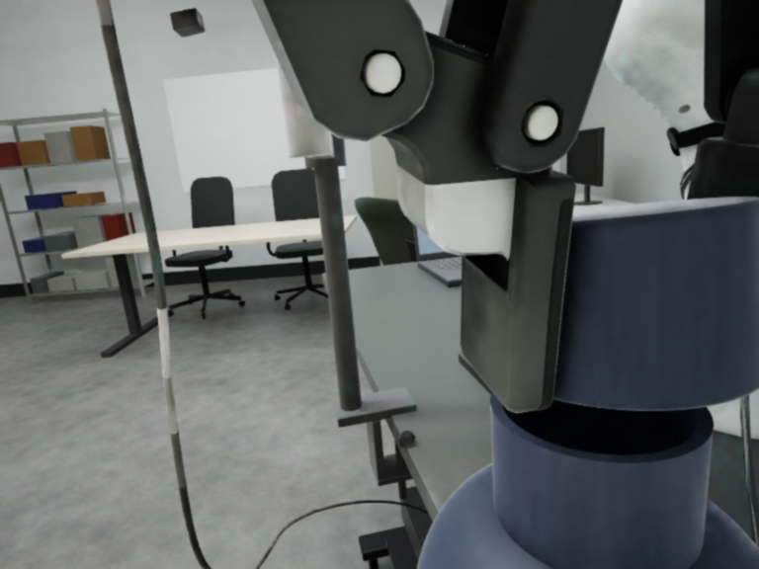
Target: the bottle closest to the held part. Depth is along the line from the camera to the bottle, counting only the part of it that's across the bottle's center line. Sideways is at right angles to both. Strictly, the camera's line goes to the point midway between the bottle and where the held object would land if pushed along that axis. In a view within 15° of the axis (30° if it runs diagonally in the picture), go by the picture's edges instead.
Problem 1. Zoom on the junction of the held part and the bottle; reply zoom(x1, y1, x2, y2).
zoom(369, 179, 759, 569)
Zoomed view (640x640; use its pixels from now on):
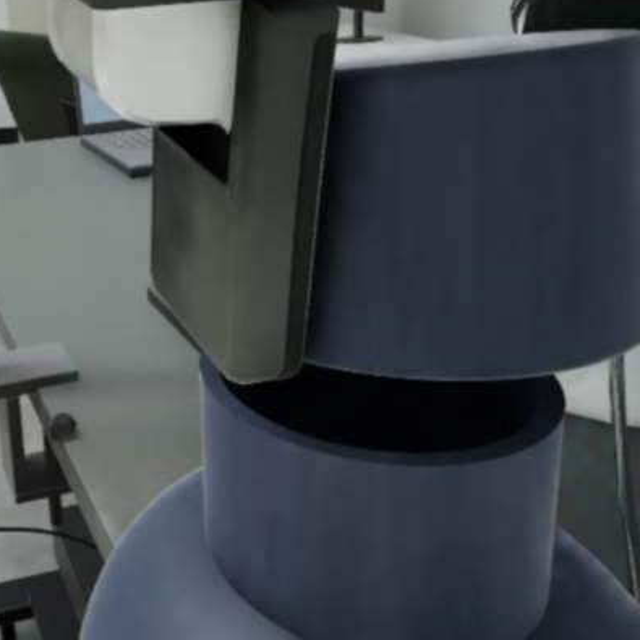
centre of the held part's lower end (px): (416, 305)
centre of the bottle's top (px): (367, 367)
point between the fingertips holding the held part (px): (400, 305)
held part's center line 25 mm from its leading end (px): (405, 81)
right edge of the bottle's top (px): (565, 391)
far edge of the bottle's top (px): (373, 301)
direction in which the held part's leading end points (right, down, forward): [0.12, 0.98, 0.14]
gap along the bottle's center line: 5.8 mm
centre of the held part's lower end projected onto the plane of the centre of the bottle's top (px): (415, 353)
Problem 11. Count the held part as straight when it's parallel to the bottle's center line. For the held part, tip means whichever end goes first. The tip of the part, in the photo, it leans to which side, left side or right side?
right
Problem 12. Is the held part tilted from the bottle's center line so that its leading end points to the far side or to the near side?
near side
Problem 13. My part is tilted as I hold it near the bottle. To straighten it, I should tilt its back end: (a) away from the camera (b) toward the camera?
b
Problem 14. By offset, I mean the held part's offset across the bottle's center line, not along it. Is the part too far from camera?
Yes
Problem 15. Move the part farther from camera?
No
